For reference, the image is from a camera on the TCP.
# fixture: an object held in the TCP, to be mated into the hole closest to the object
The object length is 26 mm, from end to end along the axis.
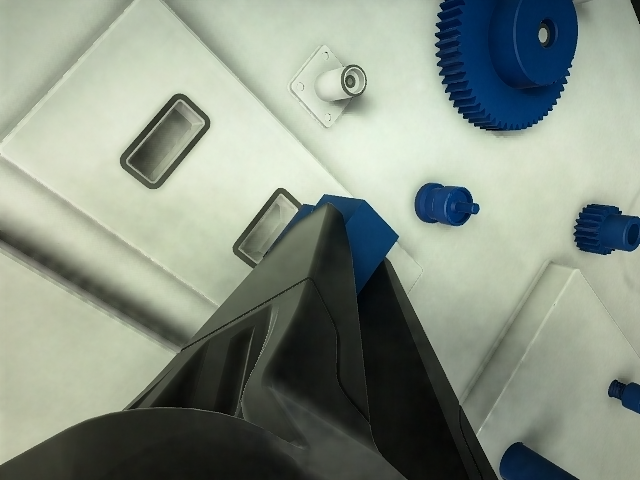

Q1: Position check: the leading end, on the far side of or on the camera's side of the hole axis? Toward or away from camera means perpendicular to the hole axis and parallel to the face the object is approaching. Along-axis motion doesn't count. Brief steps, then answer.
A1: Leading end at [294, 239], hole at [273, 232]
Gap along the axis ≈ 17.7 mm
Pushed straight in, it lands at [266, 229]
Its miss has a component of 8.0 px towards the camera
Scale that way ≈ 3.26 px/mm
Offset = 8.0 / 3.26 = 2.5 mm
Answer: Camera's side
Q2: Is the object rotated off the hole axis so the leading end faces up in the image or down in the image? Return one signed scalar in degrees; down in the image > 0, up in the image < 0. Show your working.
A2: Leading end at [294, 239]
10 mm back along its center line: [313, 246]
If it were straight, that would be at [314, 246]
The difference has a component of 0.2 px up in the image
At about 4.4 px/mm, that's 0.2 / 4.4 = 0.0 mm
Its rear end leans asin(0.0 / 10) = 0° that way
Answer: 0
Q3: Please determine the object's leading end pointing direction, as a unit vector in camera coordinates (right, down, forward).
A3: [-0.49, -0.15, 0.86]
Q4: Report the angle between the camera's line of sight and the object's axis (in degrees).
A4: 28
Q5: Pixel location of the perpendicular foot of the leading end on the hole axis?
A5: [302, 243]
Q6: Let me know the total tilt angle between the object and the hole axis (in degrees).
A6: 1
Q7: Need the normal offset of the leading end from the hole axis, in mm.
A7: 2.4
